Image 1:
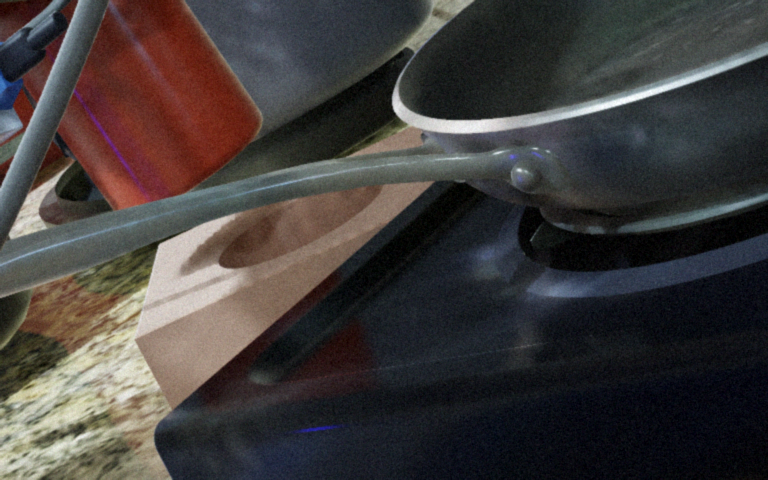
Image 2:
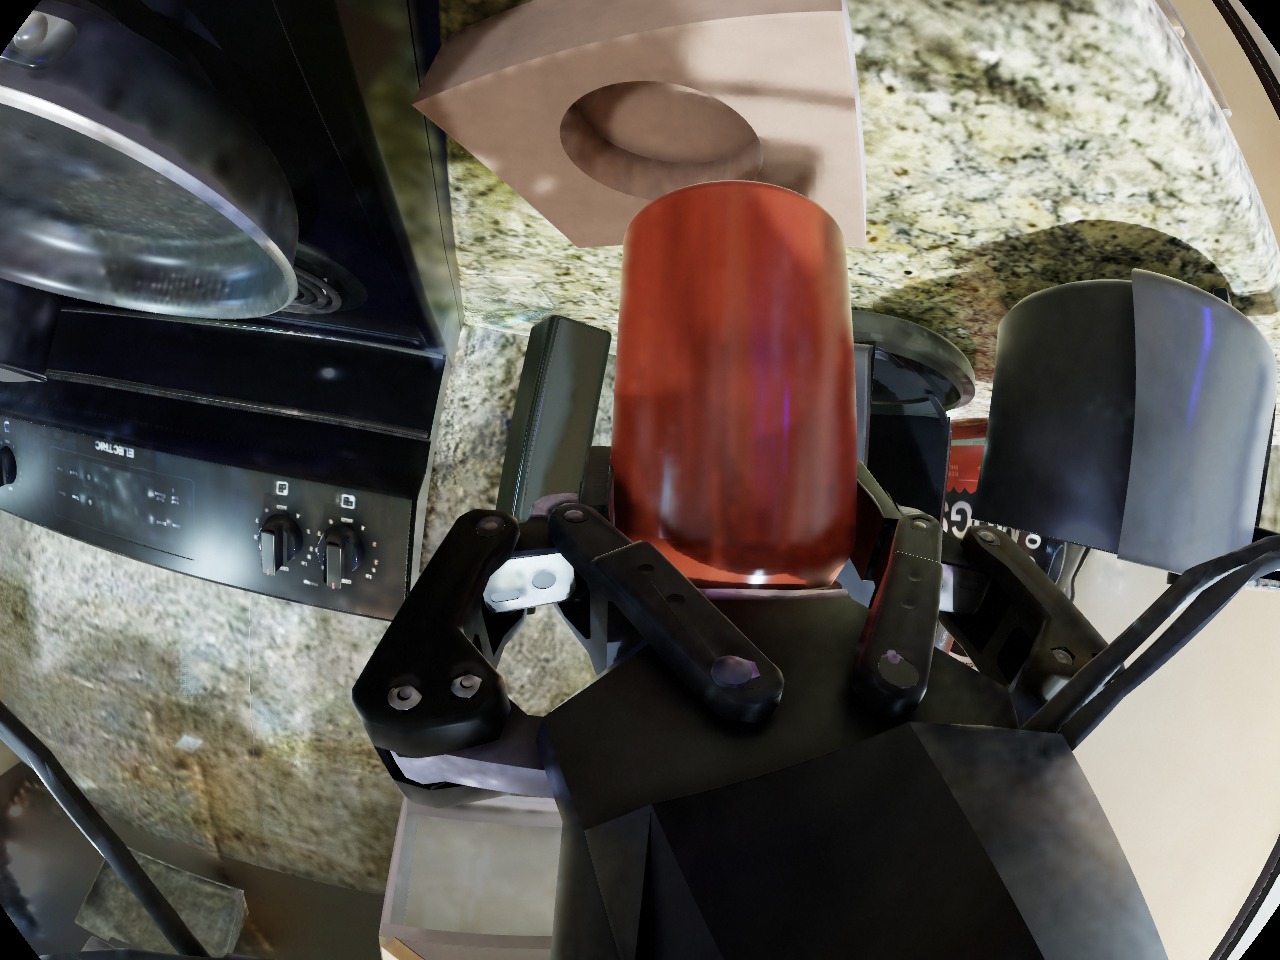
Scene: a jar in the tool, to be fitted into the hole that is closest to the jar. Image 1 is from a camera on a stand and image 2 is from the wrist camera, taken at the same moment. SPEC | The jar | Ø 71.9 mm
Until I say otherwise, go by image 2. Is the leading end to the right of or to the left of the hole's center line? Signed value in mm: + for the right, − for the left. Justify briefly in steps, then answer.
Leading end at (734, 238), hole at (660, 150)
Gap along the axis ≈ 36.7 mm
Pushed straight in, it lands at (744, 154)
Its miss has a component of 84.3 px to the right
Scale that way ≈ 2.79 px/mm
Offset = 84.3 / 2.79 = 30.2 mm
Answer: 30.2
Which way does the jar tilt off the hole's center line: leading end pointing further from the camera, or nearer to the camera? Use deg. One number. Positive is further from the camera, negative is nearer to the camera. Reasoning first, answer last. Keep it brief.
Leading end at (734, 238)
50 mm back along its center line: (735, 382)
If it were straight, that would be at (713, 381)
The difference has a component of 1.9 px nearer to the camera
At about 0.87 px/mm, that's 1.9 / 0.87 = 2.2 mm
Its back end leans asin(2.2 / 50) = 3° that way, so its leading end points further from the camera
Answer: 3
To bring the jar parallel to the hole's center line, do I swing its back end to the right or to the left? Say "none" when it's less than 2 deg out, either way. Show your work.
Leading end at (734, 238)
50 mm back along its center line: (735, 382)
If it were straight, that would be at (713, 381)
The difference has a component of 20.6 px to the right
At about 3.29 px/mm, that's 20.6 / 3.29 = 6.3 mm
Its back end leans asin(6.3 / 50) = 7° that way, so its leading end points to the left
Answer: left
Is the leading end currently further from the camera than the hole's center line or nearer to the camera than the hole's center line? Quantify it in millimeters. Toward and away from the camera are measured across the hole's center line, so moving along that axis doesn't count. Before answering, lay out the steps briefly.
Image 2: leading end at (734, 238), hole at (660, 150)
Image 1: leading end at (194, 171), hole at (300, 222)
Let g be the gap along the axis, d the offset away from image 2's camera, and s the offset to the right in image 2
s ≈ 30.2 mm
In image 2 it looks 23.6 mm out along the axis: 0.79 g + 0.6 d - 0.06 s = 23.6
In image 1 it looks 38.1 mm out along the axis: 0.97 g + 0.21 d + 0.12 s = 38.1
Solving: g = 36.9 mm, d = -6.2 mm
Answer: 6.2 mm nearer
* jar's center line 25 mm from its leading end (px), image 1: (159, 121)
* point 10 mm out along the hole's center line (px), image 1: (289, 200)
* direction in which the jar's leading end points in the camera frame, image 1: [0.55, 0.80, 0.24]
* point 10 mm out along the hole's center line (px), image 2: (655, 170)
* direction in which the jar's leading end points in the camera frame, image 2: [0.04, -1.00, 0.08]
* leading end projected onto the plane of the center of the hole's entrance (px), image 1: (234, 249)
